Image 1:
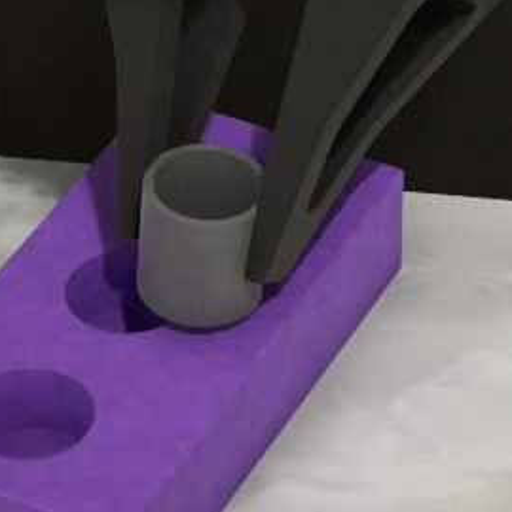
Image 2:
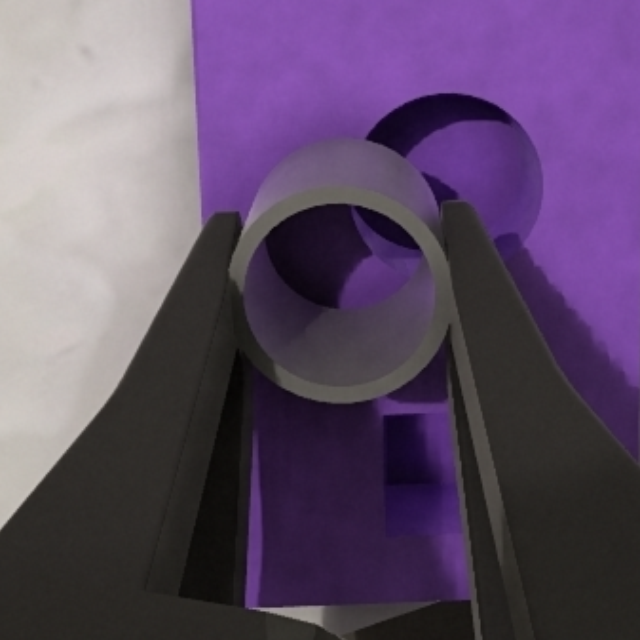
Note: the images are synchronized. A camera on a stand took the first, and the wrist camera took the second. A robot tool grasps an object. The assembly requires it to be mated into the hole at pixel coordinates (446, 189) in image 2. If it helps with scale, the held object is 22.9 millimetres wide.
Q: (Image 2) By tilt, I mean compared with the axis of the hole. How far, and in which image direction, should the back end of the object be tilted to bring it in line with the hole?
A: 5° to the right
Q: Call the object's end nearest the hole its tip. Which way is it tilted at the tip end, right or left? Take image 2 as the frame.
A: right
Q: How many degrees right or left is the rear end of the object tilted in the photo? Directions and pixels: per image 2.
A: 5° left.
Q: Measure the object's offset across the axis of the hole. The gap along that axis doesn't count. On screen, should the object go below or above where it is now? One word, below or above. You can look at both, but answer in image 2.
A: above
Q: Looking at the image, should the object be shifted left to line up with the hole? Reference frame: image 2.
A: No
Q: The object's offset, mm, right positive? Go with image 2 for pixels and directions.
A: -12.5 mm
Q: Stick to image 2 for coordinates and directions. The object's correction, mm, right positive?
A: 12.5 mm
